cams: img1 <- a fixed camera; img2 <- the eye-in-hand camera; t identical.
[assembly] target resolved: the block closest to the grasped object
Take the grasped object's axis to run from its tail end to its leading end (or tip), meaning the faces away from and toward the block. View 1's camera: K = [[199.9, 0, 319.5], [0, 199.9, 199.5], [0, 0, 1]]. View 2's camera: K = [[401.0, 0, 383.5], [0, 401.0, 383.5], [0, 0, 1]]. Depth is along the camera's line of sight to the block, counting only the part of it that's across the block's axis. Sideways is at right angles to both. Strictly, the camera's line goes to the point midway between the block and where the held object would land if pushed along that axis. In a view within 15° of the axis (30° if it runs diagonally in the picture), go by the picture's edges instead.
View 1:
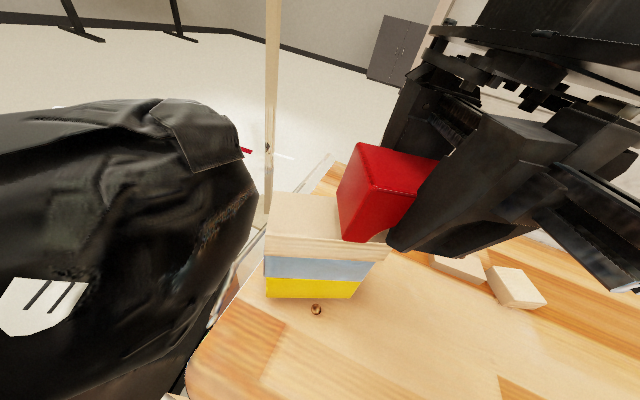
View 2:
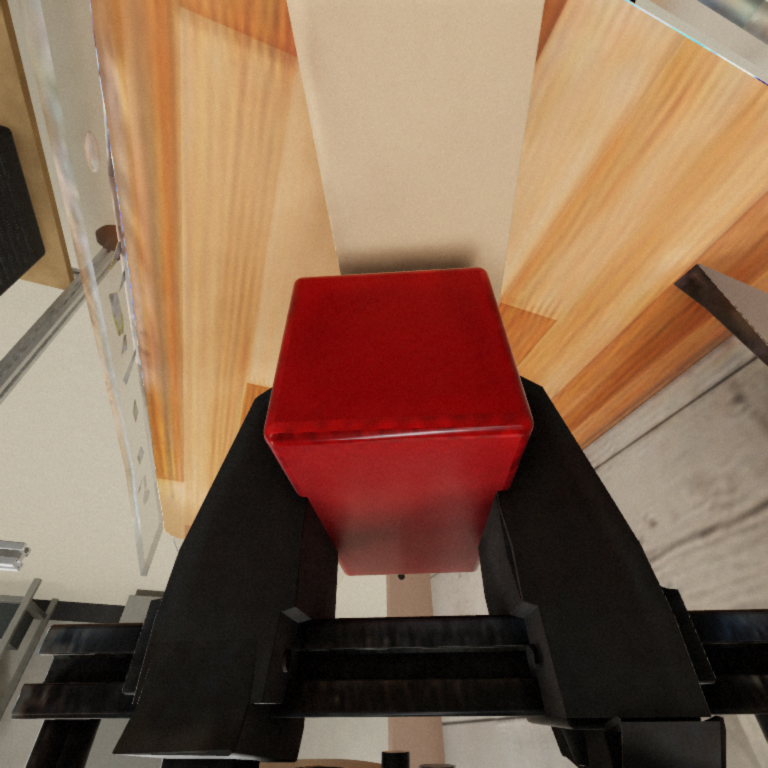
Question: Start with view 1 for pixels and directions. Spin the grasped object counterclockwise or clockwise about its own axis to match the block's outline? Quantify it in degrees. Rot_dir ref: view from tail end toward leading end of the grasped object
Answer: Counterclockwise, 0.6°
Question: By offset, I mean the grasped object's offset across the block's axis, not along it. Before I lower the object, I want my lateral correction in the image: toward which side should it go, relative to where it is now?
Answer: The left.
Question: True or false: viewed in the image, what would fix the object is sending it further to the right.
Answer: False
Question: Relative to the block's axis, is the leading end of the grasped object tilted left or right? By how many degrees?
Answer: Left, 3.0°
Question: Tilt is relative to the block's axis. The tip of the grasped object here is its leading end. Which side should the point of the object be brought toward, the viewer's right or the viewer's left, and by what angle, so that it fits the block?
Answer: The viewer's right, 3.0°
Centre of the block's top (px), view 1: (331, 215)
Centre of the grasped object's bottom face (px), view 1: (397, 223)
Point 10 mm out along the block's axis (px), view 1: (336, 201)
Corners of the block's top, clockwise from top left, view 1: (272, 189), (379, 201), (396, 244), (264, 234)
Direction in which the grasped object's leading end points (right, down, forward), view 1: [-0.25, 0.71, 0.66]
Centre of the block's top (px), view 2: (421, 237)
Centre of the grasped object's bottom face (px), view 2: (398, 389)
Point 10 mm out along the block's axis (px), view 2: (426, 271)
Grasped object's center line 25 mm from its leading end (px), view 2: (403, 502)
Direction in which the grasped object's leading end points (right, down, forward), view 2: [-0.01, -0.78, 0.63]
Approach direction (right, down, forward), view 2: [-0.01, -0.74, 0.67]
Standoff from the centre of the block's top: 5.1 mm
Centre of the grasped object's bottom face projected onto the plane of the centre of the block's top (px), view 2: (398, 372)
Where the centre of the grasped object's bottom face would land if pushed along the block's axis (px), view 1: (392, 230)
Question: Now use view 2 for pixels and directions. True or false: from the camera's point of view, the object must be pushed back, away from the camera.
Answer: False
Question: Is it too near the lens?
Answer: No
